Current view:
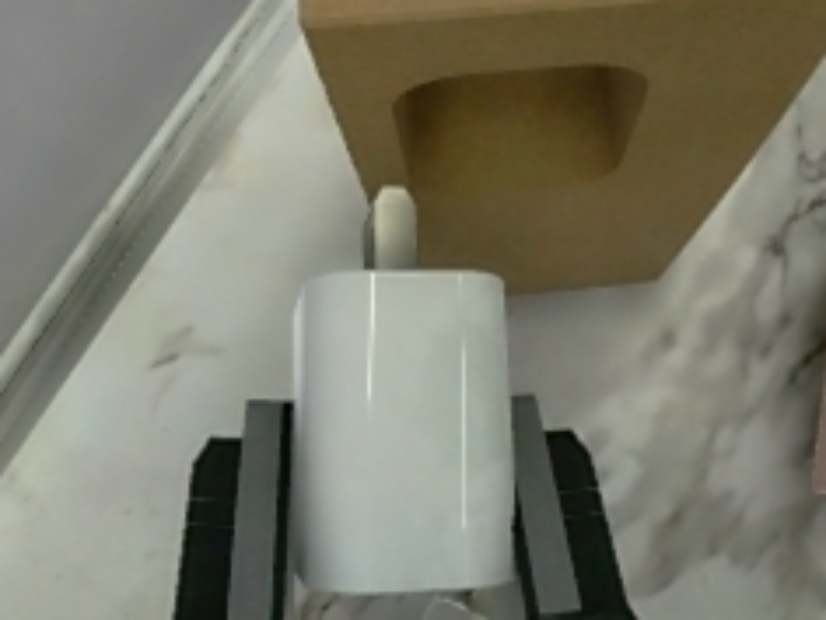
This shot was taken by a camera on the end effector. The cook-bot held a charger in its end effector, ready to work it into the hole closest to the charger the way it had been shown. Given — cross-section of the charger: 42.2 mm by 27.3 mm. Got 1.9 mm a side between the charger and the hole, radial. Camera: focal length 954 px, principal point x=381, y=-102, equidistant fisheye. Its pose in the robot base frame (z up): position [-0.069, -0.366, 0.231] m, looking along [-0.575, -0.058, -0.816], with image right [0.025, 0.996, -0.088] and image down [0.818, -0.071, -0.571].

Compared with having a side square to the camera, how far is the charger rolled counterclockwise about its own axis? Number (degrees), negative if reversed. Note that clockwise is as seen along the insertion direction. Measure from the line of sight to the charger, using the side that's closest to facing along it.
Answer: -8
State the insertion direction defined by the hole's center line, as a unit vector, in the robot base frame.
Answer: [-1.00, 0.00, 0.00]
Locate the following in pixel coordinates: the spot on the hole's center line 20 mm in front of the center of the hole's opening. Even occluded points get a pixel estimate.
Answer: x=530, y=287
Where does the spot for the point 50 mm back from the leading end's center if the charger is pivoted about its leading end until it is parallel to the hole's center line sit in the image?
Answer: x=397, y=526
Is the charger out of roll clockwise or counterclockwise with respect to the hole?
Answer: Clockwise
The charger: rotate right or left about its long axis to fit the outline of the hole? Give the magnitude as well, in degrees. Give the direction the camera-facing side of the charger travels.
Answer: Left, 13°
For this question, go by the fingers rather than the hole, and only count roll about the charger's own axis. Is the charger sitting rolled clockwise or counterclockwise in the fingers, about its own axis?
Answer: Clockwise
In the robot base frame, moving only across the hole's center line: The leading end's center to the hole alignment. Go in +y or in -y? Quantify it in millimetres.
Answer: +y, 19.2 mm
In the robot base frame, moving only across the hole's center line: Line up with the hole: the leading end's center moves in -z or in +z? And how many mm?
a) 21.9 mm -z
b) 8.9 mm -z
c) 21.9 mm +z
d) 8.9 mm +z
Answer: c
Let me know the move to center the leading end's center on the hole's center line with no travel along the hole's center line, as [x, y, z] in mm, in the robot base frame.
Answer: [0.0, 19.2, 21.9]
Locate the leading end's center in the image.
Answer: x=387, y=199
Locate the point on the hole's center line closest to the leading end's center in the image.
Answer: x=518, y=143
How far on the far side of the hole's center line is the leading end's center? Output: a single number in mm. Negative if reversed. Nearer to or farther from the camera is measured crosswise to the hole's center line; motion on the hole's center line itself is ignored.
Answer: +22.0
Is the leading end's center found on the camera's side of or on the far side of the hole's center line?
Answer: Far side
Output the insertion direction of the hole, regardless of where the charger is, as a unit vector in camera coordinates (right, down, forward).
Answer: [-0.03, -0.82, 0.57]
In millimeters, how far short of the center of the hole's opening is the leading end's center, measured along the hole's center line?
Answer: 0.3 mm
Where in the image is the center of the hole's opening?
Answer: x=518, y=141
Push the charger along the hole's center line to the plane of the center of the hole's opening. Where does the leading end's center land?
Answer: x=387, y=198
